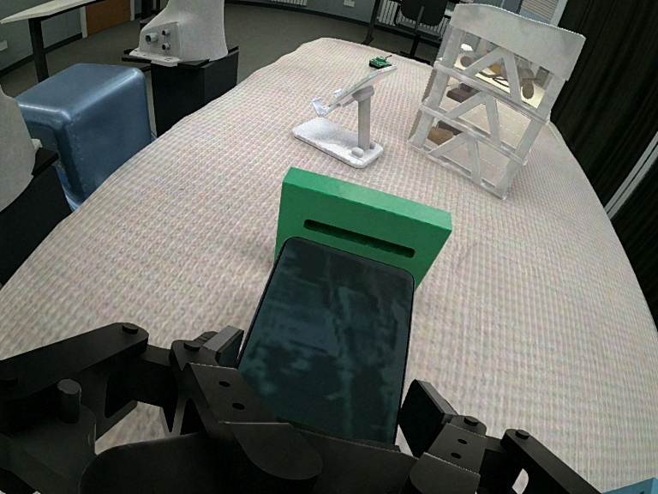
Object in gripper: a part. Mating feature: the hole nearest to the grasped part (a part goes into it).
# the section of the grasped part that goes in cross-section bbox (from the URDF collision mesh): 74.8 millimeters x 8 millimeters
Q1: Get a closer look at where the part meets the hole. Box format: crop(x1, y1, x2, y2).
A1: crop(90, 84, 500, 494)
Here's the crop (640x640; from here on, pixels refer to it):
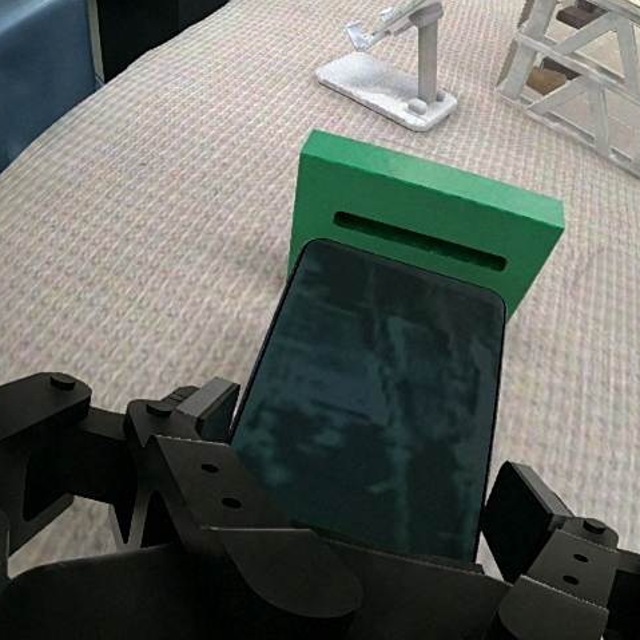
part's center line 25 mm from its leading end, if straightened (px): [396, 323]
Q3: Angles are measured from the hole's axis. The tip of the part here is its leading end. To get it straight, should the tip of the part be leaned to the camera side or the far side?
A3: Lean it 5° to the far side.
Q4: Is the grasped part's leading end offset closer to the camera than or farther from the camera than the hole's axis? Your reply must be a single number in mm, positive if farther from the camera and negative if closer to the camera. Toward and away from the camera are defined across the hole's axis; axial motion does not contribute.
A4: -18
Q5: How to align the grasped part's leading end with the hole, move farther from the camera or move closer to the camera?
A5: farther
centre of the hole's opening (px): [420, 241]
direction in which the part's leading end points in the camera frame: [0.22, -0.75, 0.63]
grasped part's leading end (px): [408, 267]
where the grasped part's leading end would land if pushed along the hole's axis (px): [421, 207]
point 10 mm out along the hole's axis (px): [417, 258]
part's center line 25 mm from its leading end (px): [394, 326]
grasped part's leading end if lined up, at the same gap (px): [408, 301]
